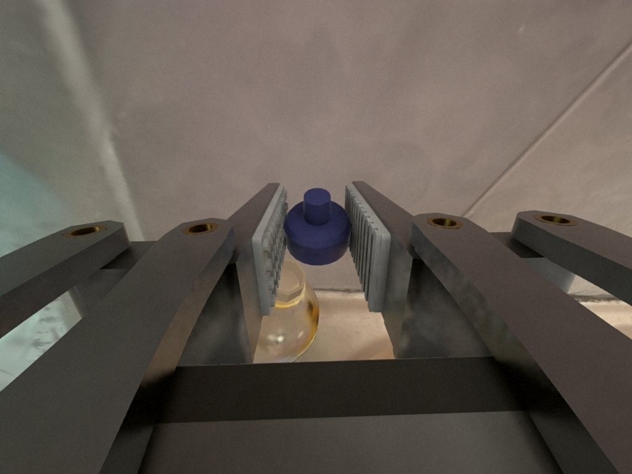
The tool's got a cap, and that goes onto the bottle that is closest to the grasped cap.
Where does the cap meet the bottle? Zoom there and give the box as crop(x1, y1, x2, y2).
crop(240, 140, 410, 310)
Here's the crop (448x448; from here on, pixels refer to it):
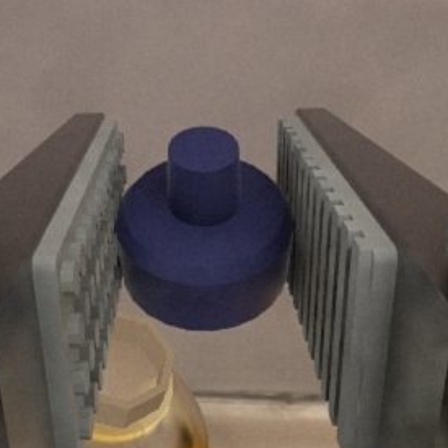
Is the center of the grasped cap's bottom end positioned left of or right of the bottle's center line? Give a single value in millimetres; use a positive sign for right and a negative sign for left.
7.8
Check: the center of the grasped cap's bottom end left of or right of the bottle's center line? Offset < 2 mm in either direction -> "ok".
right
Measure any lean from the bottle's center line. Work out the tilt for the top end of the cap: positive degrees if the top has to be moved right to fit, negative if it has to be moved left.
+15°
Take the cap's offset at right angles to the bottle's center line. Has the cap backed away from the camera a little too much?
Yes
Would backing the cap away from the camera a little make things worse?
Yes
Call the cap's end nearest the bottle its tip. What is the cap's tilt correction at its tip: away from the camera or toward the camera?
The tip needs 4° toward the camera.
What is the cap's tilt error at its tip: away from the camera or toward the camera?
The tip is off by 4° away from the camera.
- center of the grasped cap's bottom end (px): [204, 263]
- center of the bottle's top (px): [119, 356]
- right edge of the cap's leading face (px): [287, 277]
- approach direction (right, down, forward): [-0.25, 0.65, 0.71]
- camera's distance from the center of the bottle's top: 11.3 cm
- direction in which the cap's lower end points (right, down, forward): [0.01, 0.66, 0.75]
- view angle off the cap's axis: 41°
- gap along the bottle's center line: 22.8 mm
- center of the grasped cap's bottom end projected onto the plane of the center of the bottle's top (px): [171, 346]
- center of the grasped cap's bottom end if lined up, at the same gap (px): [145, 271]
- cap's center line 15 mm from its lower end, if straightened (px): [233, 191]
